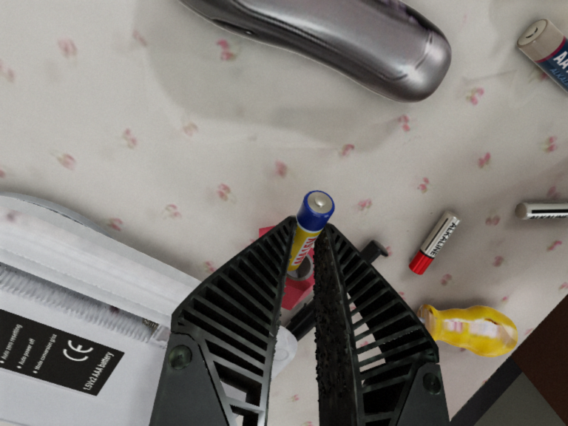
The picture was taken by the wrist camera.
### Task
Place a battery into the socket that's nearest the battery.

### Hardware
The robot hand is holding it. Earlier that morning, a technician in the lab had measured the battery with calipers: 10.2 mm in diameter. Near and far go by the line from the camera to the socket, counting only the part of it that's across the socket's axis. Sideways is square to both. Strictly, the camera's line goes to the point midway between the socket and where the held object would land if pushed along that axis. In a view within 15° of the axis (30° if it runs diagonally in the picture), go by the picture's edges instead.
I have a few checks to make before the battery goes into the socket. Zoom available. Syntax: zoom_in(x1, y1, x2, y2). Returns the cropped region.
zoom_in(240, 190, 340, 290)
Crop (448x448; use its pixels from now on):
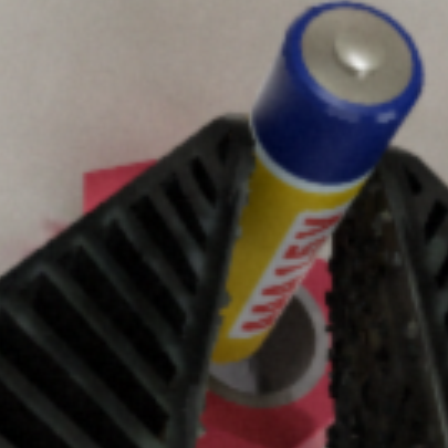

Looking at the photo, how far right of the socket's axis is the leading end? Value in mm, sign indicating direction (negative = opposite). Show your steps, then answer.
Leading end at [214, 315], socket at [252, 331]
Gap along the axis ≈ 2.4 mm
Pushed straight in, it lands at [207, 327]
Its miss has a component of 40.8 px left
Scale that way ≈ 10.6 px/mm
Offset = 40.8 / 10.6 = 3.8 mm
Final answer: -3.8

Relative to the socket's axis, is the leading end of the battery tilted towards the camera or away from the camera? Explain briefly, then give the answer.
Leading end at [214, 315]
30 mm back along its center line: [303, 153]
If it were straight, that would be at [315, 134]
The difference has a component of 22.2 px towards the camera
At about 10.04 px/mm, that's 22.2 / 10.04 = 2.2 mm
Its back end leans asin(2.2 / 30) = 4° that way, so its leading end points away from the camera
Final answer: Away

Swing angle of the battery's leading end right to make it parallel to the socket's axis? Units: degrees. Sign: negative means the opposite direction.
0

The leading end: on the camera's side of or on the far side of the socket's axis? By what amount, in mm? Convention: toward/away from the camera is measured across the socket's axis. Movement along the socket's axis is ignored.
2.1 mm to the camera's side

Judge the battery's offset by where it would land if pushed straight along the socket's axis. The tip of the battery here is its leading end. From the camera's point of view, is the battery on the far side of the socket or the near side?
The near side
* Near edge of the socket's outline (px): [223, 382]
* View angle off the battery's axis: 28 degrees
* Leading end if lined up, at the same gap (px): [259, 320]
